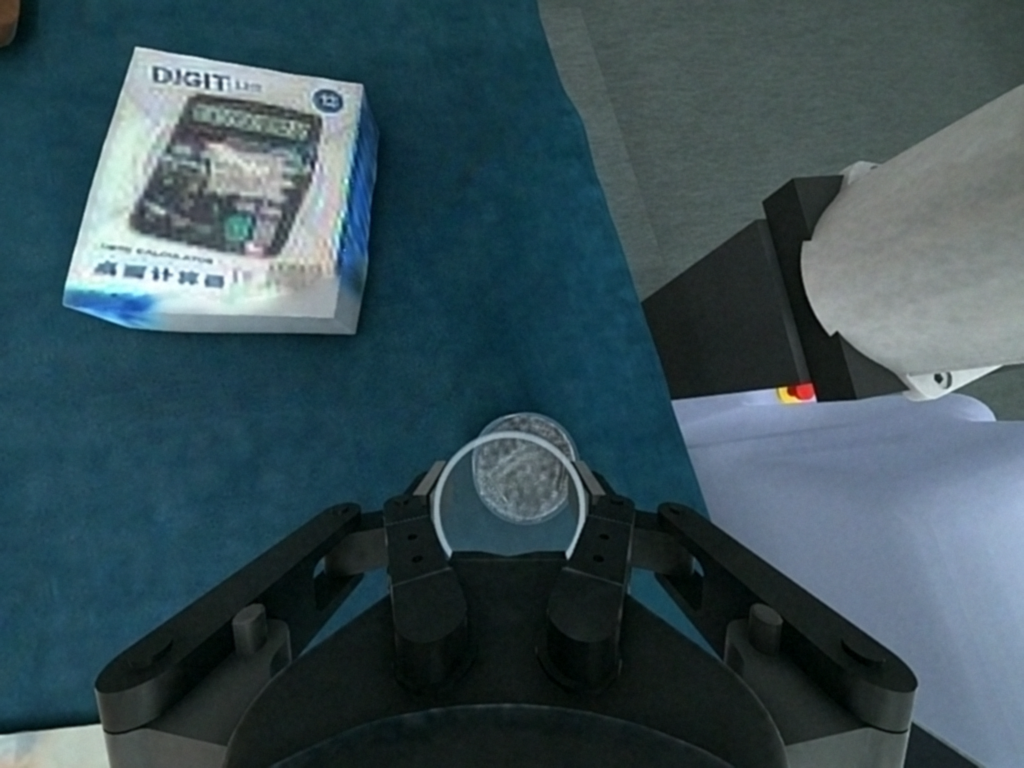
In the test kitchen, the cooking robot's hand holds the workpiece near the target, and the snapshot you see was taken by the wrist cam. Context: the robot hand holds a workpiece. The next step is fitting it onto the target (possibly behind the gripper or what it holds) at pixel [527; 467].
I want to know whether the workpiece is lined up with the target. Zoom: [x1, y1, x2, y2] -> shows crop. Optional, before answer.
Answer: [390, 370, 640, 620]
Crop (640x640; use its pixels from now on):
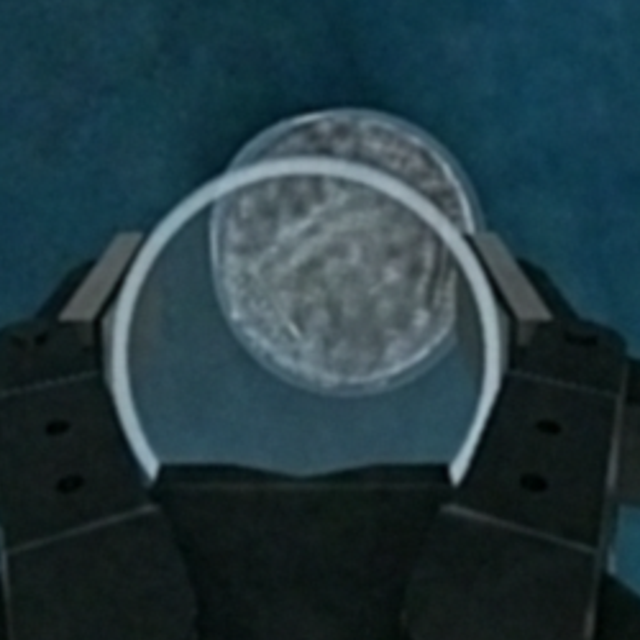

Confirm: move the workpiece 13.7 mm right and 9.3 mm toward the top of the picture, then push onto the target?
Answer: Not yet. Swing the workpiece's rear end 8° right and 4° toward the top of the picture, pivoting on its leading end. Then make that move, and guide it straight on.

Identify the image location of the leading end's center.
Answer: x=306, y=339

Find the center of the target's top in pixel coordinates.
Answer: x=352, y=249

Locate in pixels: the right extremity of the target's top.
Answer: x=489, y=247

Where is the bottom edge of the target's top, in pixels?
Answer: x=353, y=398

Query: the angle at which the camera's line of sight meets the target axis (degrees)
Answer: 13°

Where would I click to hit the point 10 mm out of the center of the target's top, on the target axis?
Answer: x=362, y=256

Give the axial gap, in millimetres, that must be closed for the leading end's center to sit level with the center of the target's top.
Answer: Can't tell exactly from nearly end-on: about 21 to 39 mm. A look from the side would help.

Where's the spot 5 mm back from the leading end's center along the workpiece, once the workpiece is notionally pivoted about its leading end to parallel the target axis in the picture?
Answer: x=310, y=347

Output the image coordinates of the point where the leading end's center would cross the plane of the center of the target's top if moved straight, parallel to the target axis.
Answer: x=286, y=298
